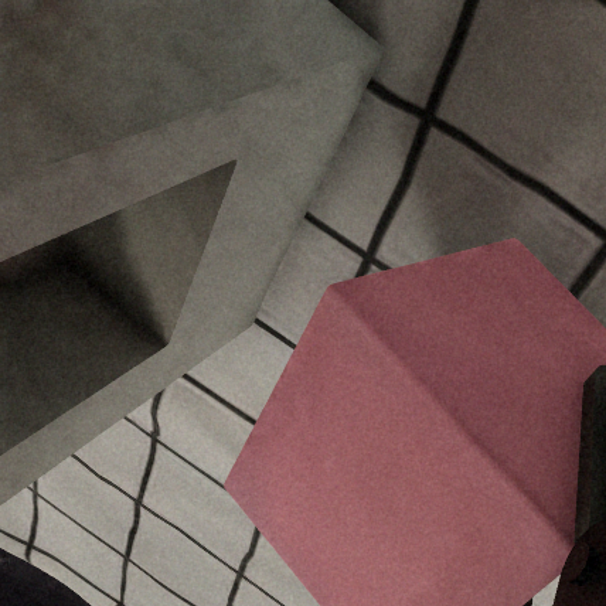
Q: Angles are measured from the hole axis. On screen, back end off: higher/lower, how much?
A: Lower, 10°
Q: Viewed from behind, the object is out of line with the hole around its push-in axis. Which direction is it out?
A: Clockwise
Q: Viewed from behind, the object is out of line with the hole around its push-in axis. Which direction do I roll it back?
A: Counterclockwise
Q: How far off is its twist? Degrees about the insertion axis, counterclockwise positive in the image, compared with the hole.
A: -2
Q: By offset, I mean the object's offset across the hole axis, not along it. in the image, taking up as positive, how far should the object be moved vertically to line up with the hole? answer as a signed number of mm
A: -24.5 mm
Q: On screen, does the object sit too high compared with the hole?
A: Yes
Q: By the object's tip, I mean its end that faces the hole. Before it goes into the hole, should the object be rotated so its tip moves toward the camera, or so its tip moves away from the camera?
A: It should be rotated so its tip moves toward the camera.
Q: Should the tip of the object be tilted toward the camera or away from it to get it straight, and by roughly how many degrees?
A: Toward the camera, 12°
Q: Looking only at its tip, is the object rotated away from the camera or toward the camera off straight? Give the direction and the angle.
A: Away from the camera, 12°
